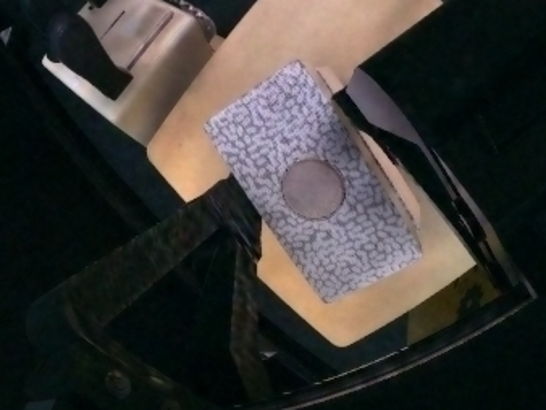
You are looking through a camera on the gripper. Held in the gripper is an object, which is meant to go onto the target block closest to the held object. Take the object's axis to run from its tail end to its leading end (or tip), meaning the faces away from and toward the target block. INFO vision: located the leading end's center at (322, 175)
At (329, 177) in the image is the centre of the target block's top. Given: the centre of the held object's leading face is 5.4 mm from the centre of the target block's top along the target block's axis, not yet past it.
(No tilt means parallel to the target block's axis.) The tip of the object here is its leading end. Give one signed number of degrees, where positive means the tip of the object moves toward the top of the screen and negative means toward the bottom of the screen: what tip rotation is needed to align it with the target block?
2

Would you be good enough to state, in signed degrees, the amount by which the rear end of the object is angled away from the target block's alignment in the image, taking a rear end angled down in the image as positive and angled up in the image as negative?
-2°

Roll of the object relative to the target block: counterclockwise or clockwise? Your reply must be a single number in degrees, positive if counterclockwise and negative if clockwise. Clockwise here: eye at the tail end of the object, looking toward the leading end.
-1

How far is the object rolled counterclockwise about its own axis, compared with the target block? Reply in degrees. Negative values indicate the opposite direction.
-1

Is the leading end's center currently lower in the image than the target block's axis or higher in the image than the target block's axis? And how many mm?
2.6 mm higher

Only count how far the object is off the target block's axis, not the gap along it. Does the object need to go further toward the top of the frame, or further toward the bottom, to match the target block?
Further toward the bottom
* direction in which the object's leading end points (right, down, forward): [0.19, -0.15, 0.97]
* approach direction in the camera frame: [0.29, -0.19, 0.94]
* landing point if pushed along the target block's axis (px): (325, 170)
